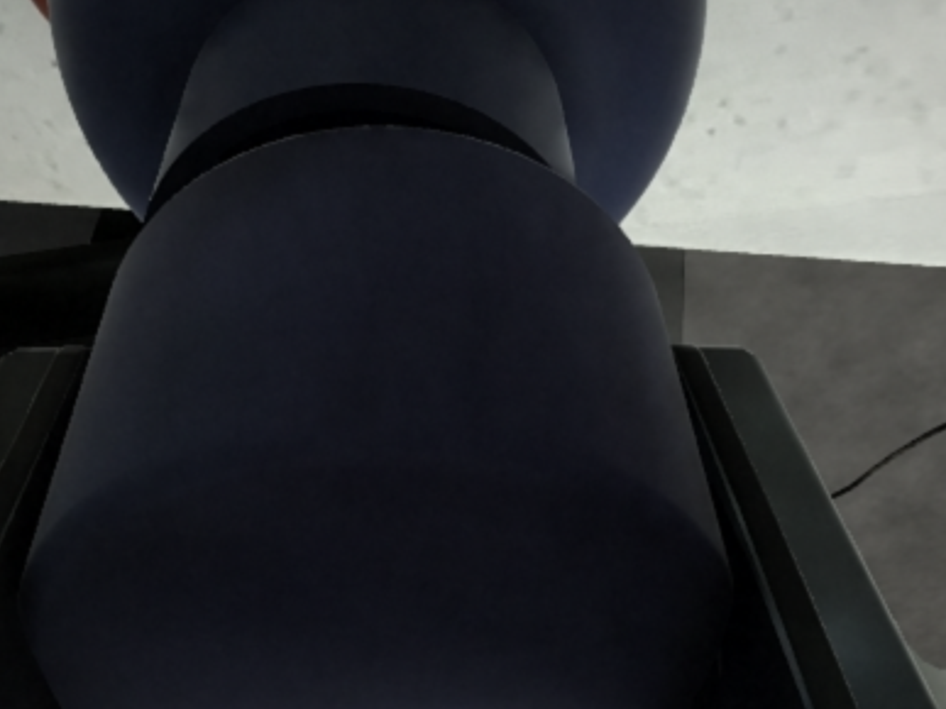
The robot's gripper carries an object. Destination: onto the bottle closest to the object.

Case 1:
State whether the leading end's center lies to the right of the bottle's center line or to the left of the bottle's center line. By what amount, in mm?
1.9 mm right
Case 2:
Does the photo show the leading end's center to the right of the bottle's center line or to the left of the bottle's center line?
right
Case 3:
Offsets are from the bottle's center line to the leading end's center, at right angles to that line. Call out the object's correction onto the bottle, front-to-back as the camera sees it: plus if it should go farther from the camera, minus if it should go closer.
-1.6 mm
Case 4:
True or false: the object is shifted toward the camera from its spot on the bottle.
False
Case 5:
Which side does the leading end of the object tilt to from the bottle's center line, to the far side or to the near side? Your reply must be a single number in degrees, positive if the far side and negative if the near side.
0
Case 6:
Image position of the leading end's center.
(387, 365)
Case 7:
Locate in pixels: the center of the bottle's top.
(366, 293)
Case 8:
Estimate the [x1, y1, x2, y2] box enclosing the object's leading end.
[108, 119, 659, 530]
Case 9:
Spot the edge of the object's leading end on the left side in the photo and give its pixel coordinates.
(112, 354)
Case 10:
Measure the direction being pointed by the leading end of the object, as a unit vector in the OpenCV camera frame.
[-0.02, -0.74, 0.67]
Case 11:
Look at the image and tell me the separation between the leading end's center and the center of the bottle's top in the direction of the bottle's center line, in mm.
6.8
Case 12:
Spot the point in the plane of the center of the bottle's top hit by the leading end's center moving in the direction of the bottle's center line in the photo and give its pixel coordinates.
(388, 310)
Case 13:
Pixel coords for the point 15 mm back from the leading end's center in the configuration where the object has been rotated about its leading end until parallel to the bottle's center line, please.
(382, 514)
